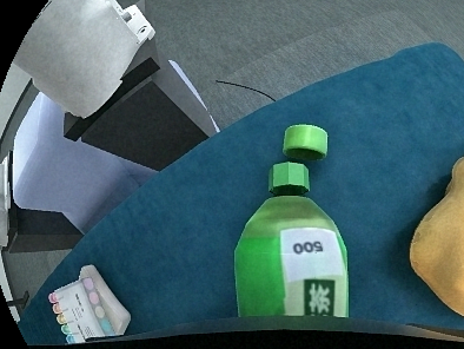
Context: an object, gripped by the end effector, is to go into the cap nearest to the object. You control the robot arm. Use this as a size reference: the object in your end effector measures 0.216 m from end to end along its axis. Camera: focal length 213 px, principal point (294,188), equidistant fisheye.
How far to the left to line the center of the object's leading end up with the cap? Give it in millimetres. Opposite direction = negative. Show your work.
Leading end at (288,170), cap at (304,154)
Gap along the axis ≈ 13.6 mm
Pushed straight in, it lands at (291,150)
Its miss has a component of 13.8 px to the left
Scale that way ≈ 1.46 px/mm
Offset = 13.8 / 1.46 = 9.5 mm
=> -9.5
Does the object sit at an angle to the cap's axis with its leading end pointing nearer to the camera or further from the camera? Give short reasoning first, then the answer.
If it were straight, the object would be seen about 78° from end-on
It's seen about 67° from end-on
Its back end leans 78 - 67 = 11° nearer to the camera, so its leading end points further from the camera
=> Further
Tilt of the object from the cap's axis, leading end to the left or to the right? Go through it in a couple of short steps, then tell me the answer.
Leading end at (288,170)
50 mm back along its center line: (290,247)
If it were straight, that would be at (279,246)
The difference has a component of 10.5 px to the right
At about 1.61 px/mm, that's 10.5 / 1.61 = 6.5 mm
Its back end leans asin(6.5 / 50) = 7° that way, so its leading end points to the left
=> Left
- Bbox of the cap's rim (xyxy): [285, 148, 323, 160]
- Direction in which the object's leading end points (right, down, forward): [-0.02, -0.95, 0.30]
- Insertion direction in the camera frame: [0.11, -0.98, 0.13]
